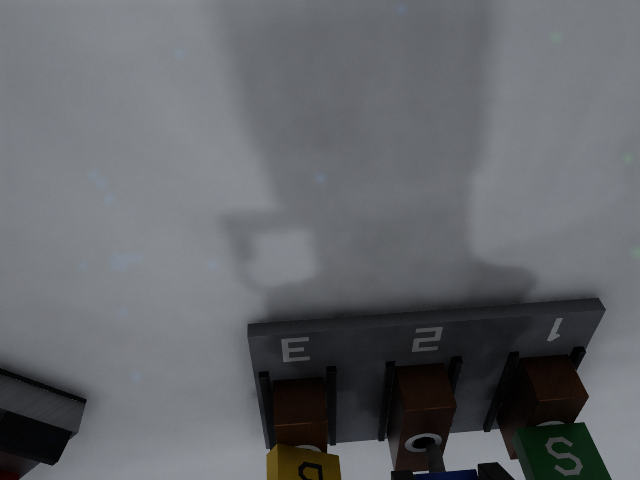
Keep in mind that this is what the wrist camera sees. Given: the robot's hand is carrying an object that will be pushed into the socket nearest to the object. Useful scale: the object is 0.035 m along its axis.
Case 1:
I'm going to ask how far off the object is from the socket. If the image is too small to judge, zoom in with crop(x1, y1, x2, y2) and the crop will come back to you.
crop(400, 380, 500, 480)
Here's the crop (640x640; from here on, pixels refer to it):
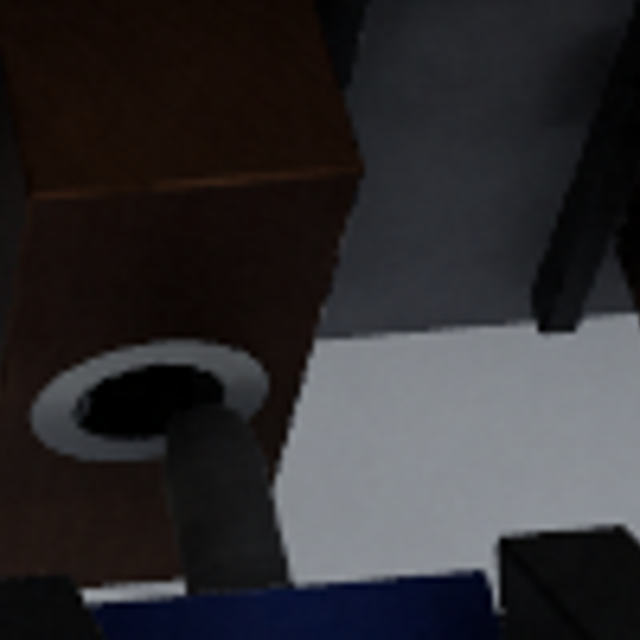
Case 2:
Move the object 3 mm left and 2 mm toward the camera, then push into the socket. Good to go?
Not yet. Swing the object's tail end 8° toward the camera, pivoting on its leading end. Then make that move, and push it straight in.
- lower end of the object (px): (203, 416)
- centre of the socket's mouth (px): (149, 402)
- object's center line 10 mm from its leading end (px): (240, 594)
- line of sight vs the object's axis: 72°
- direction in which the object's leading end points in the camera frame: [-0.08, -0.76, 0.64]
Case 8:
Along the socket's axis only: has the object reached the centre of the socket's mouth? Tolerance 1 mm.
yes
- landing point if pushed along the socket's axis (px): (200, 406)
